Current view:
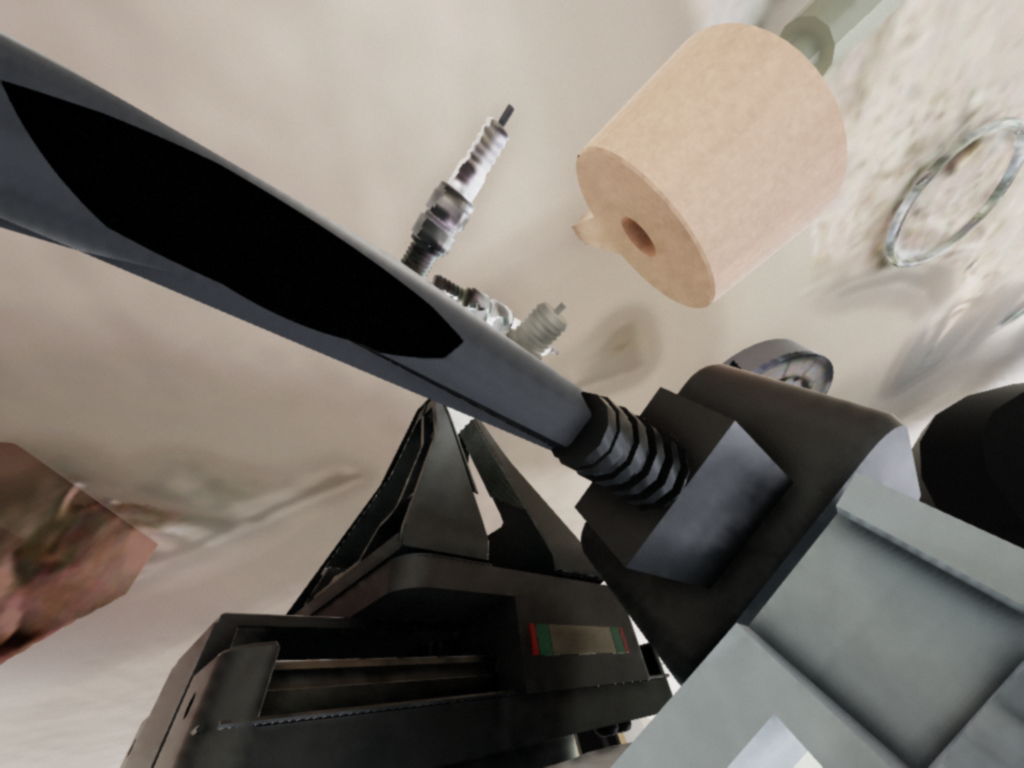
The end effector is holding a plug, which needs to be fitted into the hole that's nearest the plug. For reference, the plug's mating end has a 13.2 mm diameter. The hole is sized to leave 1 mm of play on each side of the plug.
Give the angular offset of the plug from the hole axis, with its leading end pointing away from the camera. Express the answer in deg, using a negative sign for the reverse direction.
-9
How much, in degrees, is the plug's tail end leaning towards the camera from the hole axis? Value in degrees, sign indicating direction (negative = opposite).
-9
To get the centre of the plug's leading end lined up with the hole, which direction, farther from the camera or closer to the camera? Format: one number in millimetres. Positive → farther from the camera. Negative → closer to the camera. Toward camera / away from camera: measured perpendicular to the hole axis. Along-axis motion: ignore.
-1.6
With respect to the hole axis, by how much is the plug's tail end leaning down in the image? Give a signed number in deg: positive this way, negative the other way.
4
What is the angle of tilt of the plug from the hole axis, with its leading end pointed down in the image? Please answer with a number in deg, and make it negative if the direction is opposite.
-4
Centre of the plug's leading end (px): [564, 303]
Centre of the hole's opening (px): [638, 237]
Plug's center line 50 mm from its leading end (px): [474, 398]
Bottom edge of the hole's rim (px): [654, 256]
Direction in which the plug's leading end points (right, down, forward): [0.65, -0.65, -0.40]
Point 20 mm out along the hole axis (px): [586, 284]
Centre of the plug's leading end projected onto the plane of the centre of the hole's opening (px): [636, 238]
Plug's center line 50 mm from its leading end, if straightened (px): [461, 398]
